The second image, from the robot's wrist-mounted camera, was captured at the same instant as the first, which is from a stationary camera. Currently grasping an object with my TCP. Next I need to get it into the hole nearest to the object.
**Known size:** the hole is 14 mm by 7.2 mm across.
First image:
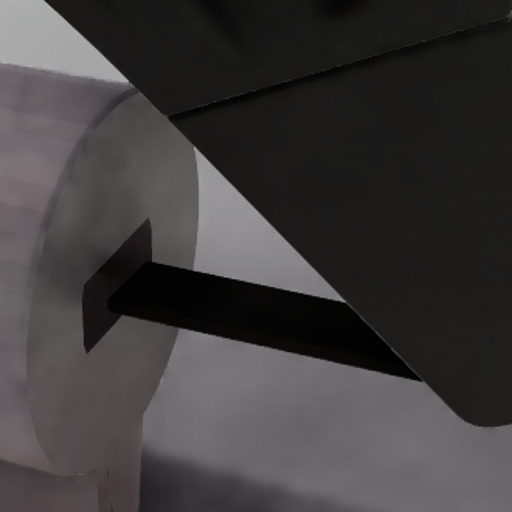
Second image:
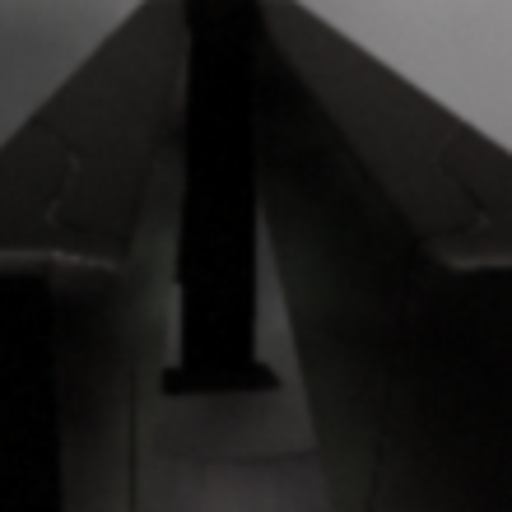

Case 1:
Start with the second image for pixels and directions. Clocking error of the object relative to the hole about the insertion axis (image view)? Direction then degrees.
CW 4.7 deg

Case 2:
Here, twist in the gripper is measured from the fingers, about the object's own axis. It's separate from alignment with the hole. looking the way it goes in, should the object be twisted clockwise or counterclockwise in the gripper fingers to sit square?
clockwise
